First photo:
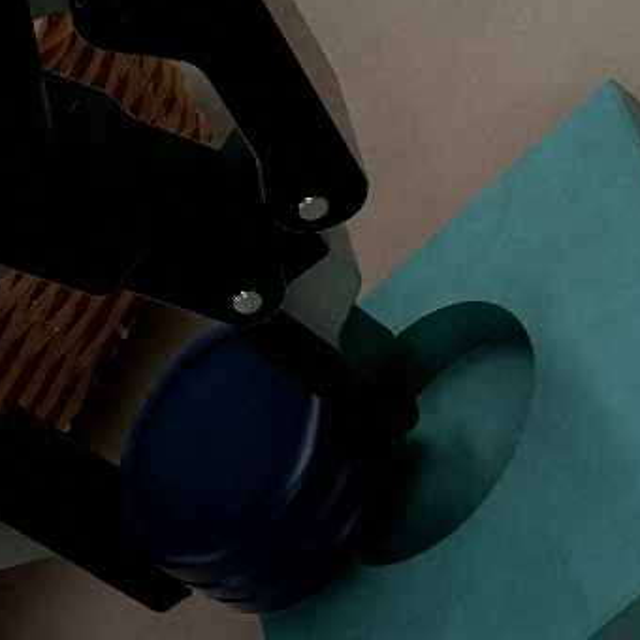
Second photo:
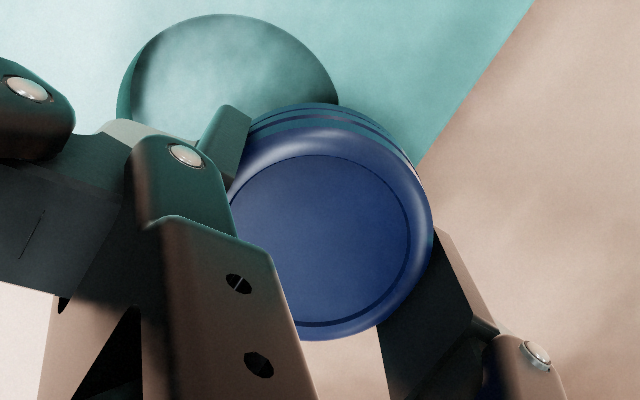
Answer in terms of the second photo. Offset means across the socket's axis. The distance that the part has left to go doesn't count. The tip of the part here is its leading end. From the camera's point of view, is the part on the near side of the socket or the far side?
The far side.
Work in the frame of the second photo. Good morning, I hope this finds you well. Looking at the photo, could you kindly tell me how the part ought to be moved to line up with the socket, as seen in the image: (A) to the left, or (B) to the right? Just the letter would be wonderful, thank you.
A
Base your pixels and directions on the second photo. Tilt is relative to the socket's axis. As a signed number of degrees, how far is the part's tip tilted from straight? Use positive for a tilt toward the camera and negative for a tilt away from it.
-5.5°
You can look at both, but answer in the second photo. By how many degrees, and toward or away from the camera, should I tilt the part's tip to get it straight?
5.5 degrees, toward the camera.
